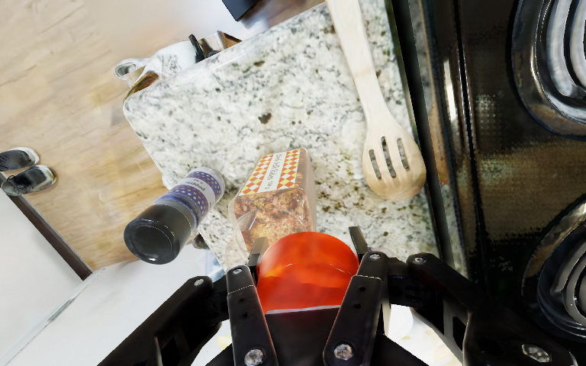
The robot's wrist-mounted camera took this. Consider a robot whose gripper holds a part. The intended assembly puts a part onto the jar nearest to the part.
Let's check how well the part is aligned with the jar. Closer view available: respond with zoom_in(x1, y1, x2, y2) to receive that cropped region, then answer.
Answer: zoom_in(150, 56, 460, 366)
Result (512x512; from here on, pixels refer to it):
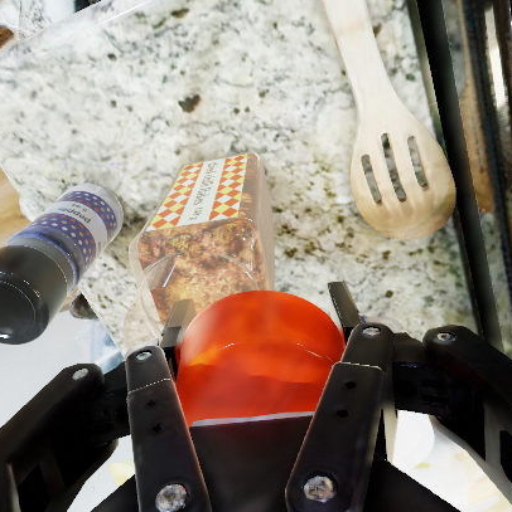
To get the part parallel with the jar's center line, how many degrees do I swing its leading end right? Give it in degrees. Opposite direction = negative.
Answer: +1
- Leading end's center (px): (262, 355)
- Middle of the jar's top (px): (191, 342)
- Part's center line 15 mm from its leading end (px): (263, 390)
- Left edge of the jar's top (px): (121, 334)
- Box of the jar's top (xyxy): [121, 284, 261, 393]
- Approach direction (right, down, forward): [0.06, -0.41, 0.91]
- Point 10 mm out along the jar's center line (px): (186, 363)
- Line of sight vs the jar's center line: 43°
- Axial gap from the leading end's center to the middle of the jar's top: 3.3 mm
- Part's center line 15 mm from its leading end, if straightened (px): (262, 390)
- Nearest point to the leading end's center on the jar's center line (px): (189, 349)
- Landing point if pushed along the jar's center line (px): (262, 348)
